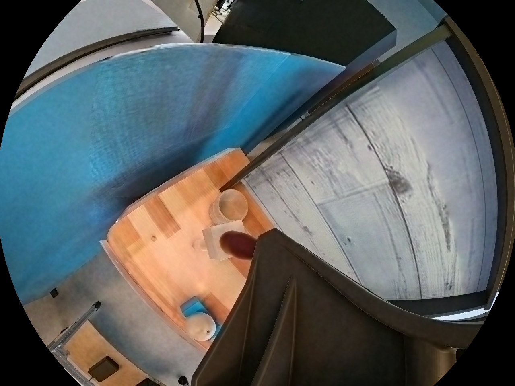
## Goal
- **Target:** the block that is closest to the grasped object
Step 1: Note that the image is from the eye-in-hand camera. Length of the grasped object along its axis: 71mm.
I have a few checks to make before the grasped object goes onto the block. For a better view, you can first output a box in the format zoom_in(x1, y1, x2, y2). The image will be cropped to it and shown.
zoom_in(160, 190, 260, 290)
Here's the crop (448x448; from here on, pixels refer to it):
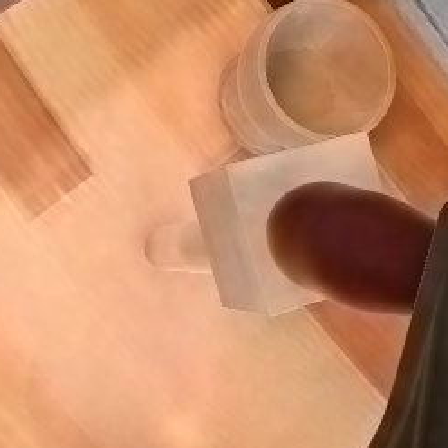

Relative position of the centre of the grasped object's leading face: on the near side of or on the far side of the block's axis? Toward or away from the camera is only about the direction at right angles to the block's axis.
Near side

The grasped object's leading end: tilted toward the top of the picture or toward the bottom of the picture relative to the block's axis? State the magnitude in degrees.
Up, 12 deg

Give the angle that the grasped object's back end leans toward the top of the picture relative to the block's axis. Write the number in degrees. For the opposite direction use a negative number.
-12

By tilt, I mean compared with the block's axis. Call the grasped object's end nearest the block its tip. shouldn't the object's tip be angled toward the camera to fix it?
no

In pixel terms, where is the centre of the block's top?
x=319, y=220

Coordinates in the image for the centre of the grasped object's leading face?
x=305, y=230

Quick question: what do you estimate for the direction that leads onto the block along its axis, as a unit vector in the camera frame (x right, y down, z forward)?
[-0.51, 0.28, 0.82]

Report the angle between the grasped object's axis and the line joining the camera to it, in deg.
28 deg

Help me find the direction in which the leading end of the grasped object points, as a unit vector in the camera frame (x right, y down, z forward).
[-0.58, 0.08, 0.81]

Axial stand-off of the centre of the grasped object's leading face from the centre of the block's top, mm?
3.7 mm

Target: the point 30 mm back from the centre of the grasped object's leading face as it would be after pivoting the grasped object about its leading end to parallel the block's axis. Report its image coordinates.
x=384, y=221

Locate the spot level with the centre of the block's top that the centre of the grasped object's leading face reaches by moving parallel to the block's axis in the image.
x=297, y=231
